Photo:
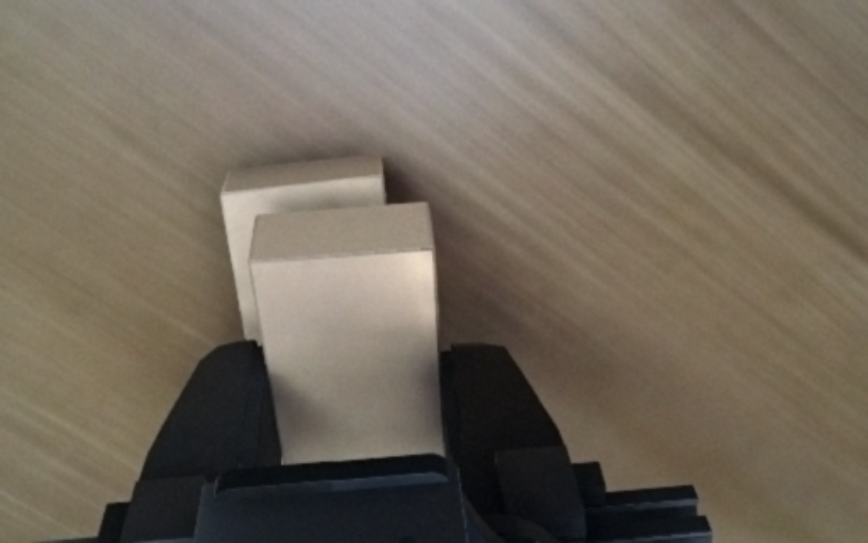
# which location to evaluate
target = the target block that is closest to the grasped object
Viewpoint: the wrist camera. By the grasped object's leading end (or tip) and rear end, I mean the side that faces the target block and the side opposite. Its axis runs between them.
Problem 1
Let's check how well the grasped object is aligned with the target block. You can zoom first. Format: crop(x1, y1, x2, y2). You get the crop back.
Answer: crop(110, 13, 640, 543)
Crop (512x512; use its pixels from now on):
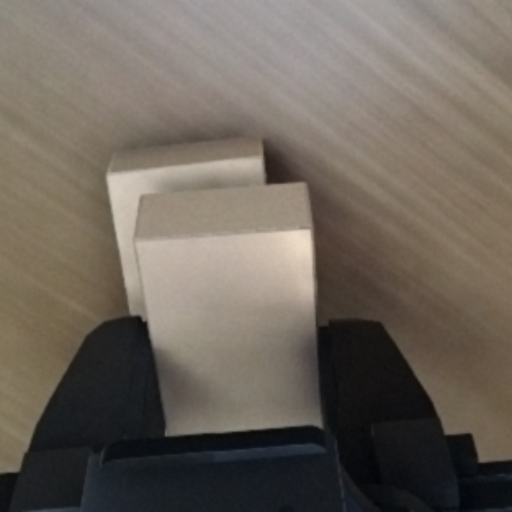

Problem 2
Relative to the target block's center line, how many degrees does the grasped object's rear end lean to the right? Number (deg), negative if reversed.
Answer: 0

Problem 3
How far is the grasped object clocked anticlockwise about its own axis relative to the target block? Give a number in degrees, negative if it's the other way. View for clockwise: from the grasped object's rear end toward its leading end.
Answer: -1

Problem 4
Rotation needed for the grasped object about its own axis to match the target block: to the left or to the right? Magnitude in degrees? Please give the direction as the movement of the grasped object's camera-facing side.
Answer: 1 degree left

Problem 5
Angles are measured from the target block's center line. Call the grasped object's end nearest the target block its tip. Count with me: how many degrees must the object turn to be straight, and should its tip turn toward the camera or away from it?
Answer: 10 degrees, away from the camera.
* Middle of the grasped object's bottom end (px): x=238, y=322
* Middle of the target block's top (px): x=205, y=308
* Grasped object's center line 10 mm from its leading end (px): x=239, y=355
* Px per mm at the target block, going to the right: 5.1
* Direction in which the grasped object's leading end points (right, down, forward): [-0.07, -0.55, 0.83]
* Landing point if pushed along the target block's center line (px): x=238, y=307
